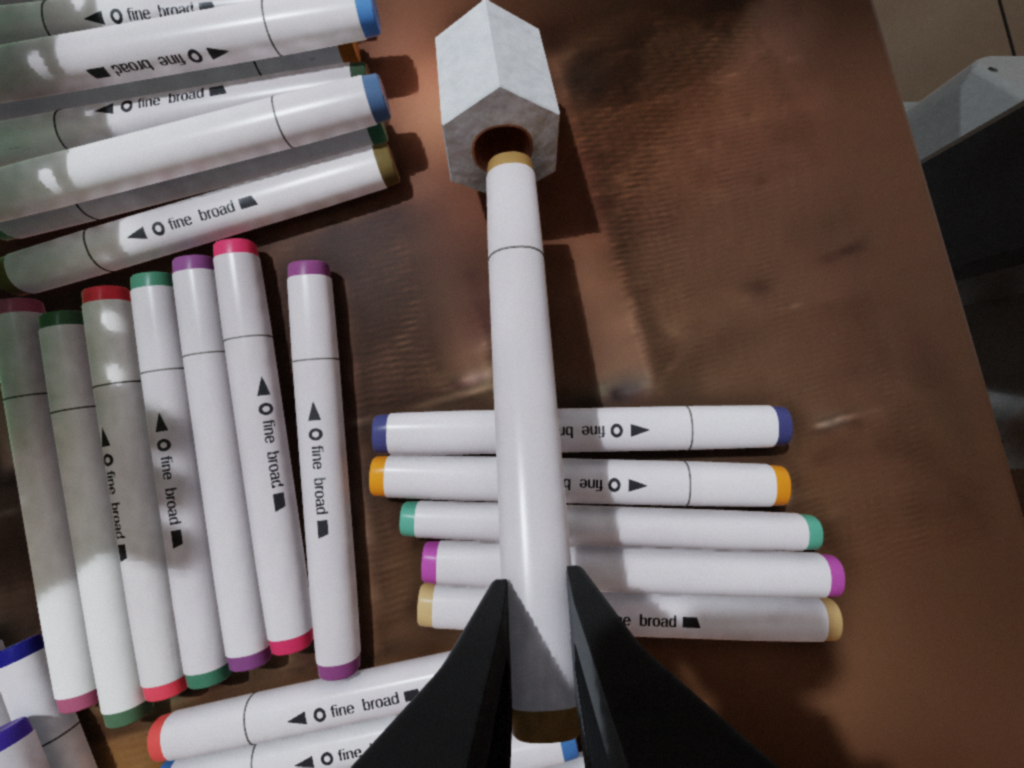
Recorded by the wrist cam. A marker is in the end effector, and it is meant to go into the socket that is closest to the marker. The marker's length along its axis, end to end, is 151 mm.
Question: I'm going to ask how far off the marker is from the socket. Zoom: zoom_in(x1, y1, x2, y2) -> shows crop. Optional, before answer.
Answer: zoom_in(420, 70, 690, 340)
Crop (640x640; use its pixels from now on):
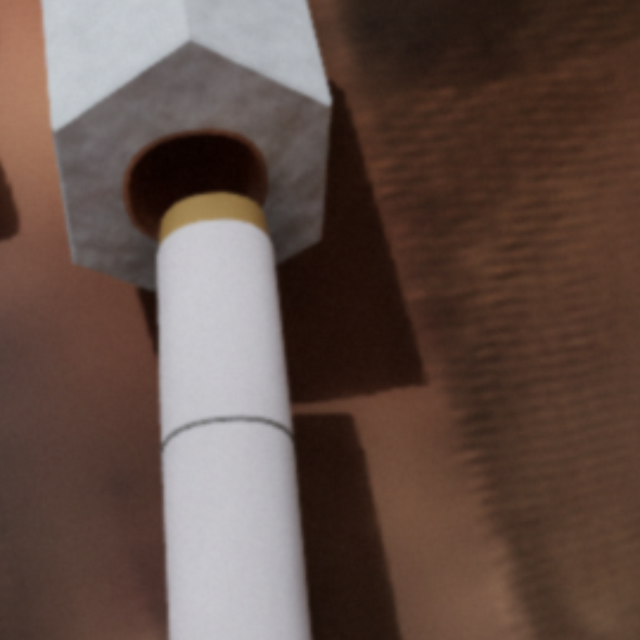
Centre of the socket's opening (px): [195, 189]
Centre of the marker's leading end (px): [213, 227]
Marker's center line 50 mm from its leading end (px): [234, 553]
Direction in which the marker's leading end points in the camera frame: [-0.05, -0.93, 0.37]
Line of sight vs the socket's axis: 37.6°
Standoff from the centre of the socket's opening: 1.9 mm
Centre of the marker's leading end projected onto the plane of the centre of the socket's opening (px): [211, 217]
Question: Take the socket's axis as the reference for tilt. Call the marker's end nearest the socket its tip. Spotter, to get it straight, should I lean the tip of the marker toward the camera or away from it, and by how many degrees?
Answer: Away from the camera, 5.1°
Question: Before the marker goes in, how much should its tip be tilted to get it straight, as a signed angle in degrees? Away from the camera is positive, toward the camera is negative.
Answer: +5.1°
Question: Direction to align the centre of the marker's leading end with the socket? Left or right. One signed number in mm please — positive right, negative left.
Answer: -1.5
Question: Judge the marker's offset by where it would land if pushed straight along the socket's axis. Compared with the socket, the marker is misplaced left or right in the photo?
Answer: Right
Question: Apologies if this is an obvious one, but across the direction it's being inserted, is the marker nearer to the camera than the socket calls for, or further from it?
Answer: further
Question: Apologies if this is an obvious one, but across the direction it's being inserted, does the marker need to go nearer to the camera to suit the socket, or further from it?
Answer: nearer
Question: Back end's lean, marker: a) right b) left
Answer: b
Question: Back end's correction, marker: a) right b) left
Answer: a
